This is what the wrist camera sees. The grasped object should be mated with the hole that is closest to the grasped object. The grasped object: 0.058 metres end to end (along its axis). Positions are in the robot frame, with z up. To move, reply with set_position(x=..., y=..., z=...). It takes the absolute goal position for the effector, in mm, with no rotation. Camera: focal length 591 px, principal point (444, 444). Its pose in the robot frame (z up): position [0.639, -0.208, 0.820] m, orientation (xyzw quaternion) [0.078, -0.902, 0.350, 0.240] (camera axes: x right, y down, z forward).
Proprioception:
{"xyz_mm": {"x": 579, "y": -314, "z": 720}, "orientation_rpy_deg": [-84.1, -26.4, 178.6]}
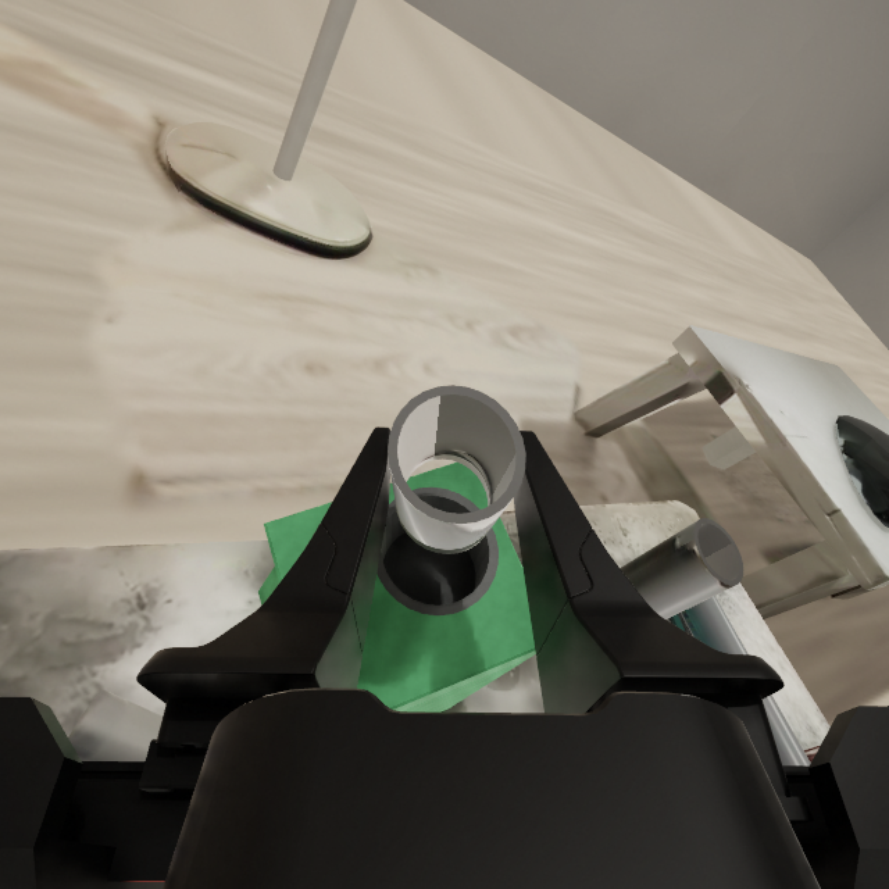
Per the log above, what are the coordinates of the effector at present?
{"x": 579, "y": -314, "z": 720}
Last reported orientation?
[-84.1, -26.4, 178.6]
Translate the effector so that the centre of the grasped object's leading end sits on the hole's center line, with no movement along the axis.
set_position(x=580, y=-303, z=717)
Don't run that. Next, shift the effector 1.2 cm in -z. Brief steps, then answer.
Now at {"x": 579, "y": -314, "z": 720}
Move by {"x": 0, "y": 0, "z": -12}
x: 579 + 0 = 579
y: -314 + 0 = -314
z: 720 - 12 = 708
So: set_position(x=579, y=-314, z=708)
